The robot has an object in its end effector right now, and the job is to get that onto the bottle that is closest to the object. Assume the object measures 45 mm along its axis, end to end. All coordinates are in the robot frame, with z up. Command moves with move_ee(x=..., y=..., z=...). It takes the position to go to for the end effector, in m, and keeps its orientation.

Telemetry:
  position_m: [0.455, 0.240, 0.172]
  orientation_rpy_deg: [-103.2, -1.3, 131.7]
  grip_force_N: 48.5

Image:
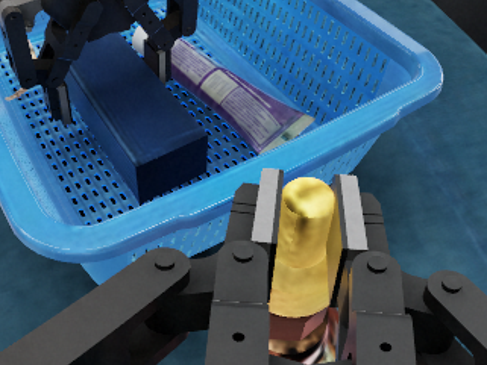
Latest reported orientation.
[-103.2, -1.3, 131.7]

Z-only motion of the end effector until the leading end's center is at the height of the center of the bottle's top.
move_ee(x=0.455, y=0.240, z=0.170)

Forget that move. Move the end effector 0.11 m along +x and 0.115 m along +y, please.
move_ee(x=0.565, y=0.355, z=0.172)
